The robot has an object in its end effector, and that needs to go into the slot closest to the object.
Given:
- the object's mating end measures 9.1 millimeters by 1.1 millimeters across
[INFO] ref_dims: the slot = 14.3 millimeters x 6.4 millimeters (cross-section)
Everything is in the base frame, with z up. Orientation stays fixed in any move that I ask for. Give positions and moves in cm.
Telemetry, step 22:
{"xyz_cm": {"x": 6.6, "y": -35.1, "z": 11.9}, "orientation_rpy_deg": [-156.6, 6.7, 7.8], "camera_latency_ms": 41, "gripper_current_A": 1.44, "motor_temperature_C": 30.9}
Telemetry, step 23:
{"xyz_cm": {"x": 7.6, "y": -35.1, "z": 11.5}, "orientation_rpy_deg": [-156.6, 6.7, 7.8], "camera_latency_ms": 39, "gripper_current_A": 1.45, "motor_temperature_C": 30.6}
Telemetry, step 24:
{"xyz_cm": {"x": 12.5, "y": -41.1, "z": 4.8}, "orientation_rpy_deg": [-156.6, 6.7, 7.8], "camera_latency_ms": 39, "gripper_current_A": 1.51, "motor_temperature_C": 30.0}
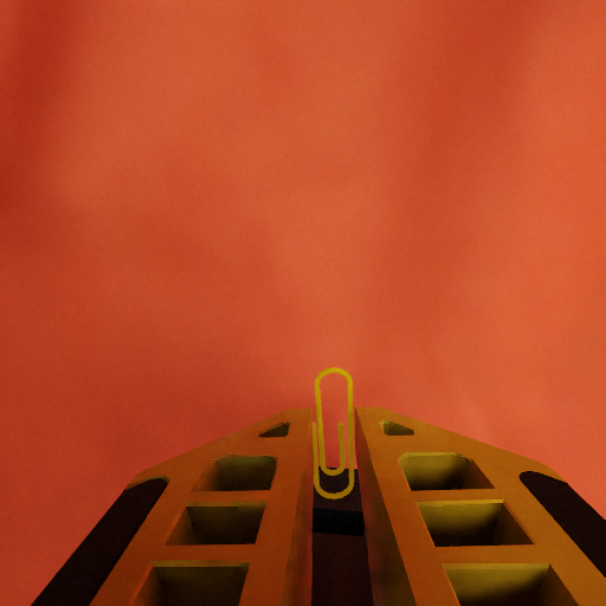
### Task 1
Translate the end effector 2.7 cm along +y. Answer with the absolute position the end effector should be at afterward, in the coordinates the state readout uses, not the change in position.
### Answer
{"x": 12.5, "y": -38.4, "z": 4.8}
